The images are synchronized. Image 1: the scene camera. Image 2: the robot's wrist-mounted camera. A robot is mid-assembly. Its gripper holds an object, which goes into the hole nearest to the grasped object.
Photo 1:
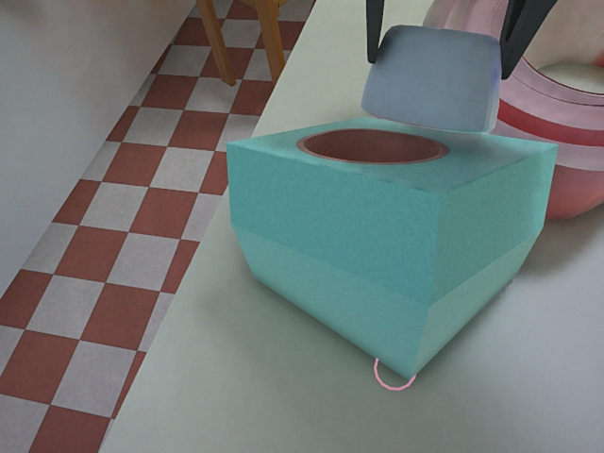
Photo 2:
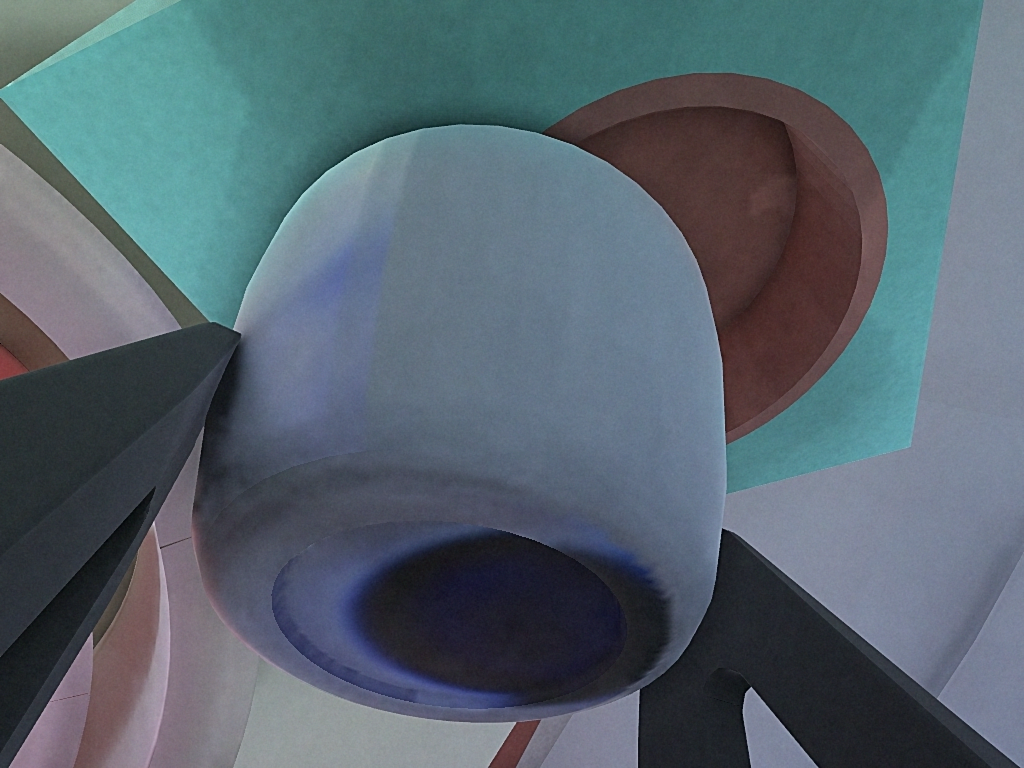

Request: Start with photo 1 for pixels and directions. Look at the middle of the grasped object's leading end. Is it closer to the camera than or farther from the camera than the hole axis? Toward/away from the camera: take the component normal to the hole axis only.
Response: farther
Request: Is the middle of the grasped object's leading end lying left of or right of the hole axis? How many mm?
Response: right, 23.9 mm
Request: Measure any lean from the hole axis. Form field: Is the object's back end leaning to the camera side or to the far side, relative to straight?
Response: The back end leans 2.0° to the far side.
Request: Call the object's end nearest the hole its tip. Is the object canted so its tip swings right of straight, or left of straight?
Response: Left
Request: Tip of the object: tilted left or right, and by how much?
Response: Left by 6.8°
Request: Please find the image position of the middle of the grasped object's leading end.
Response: [424, 118]
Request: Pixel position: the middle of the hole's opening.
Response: [371, 143]
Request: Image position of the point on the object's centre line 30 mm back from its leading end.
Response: [438, 52]
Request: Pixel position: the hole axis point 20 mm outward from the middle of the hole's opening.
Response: [373, 99]
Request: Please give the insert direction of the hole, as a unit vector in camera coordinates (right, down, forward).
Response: [0.00, 0.93, 0.37]
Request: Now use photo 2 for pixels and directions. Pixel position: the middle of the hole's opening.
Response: [643, 335]
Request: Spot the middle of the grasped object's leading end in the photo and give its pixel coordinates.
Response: [475, 371]
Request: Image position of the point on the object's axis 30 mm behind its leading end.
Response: [449, 558]
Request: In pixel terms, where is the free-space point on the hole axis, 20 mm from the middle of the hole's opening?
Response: [676, 429]
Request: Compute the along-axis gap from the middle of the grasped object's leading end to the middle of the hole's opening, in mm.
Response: 10.3 mm
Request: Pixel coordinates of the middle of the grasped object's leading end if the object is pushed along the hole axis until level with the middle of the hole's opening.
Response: [473, 326]
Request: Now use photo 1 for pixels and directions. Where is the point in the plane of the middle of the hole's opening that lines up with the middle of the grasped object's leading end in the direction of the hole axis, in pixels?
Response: [422, 139]
